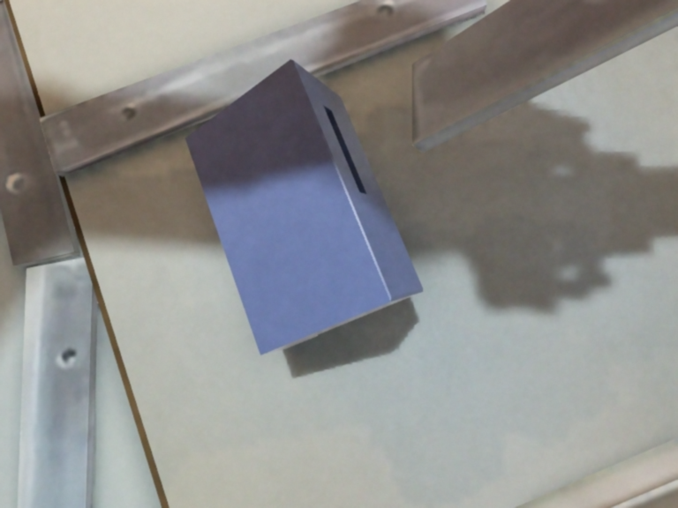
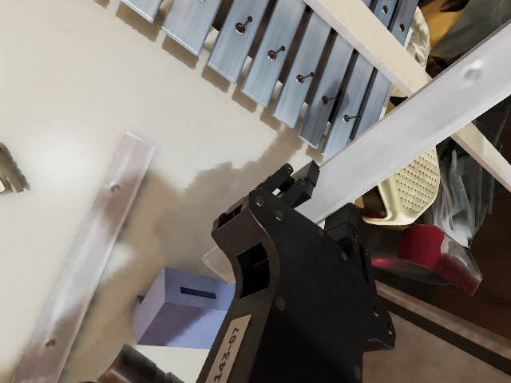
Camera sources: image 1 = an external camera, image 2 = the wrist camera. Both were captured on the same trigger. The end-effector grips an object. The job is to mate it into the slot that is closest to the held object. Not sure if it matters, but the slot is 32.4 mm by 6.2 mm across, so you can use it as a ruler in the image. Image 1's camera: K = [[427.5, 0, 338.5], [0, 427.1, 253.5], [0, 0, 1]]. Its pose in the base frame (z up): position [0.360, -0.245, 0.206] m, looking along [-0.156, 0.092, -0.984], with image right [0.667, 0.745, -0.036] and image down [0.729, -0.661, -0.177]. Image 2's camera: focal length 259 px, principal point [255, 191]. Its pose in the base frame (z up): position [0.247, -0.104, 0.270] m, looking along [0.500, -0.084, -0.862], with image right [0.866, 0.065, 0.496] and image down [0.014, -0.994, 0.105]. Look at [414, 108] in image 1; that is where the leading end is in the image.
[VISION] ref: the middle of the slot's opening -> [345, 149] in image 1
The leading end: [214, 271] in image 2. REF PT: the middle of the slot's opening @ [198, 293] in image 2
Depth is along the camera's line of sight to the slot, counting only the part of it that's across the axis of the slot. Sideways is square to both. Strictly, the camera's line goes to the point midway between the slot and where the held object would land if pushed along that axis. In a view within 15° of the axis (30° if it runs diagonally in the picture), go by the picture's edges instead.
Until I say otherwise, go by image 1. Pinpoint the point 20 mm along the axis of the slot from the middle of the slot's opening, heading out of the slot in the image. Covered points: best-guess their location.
[398, 117]

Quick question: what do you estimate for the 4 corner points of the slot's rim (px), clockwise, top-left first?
[323, 104], [331, 110], [366, 194], [359, 192]

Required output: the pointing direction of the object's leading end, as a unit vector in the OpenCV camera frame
[-0.73, 0.26, 0.63]

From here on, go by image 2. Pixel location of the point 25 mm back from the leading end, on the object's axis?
[236, 256]

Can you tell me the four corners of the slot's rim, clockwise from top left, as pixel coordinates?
[180, 286], [215, 293], [216, 299], [180, 293]

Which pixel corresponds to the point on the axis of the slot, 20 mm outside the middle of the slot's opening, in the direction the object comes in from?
[211, 276]

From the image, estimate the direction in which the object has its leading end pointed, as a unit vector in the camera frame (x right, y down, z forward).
[-0.70, 0.58, 0.41]

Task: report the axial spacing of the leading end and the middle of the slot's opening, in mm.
25.6 mm

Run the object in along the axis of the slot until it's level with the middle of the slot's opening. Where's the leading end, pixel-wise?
[199, 293]

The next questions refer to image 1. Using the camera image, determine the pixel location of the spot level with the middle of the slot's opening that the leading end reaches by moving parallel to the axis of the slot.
[345, 150]

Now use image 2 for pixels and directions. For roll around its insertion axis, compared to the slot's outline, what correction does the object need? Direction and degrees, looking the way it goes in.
Counterclockwise 24°

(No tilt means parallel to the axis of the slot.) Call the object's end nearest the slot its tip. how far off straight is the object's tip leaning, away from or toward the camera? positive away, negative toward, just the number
+8°

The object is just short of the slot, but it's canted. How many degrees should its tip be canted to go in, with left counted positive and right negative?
-15°

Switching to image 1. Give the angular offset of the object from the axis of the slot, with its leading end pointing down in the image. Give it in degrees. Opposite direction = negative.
-1
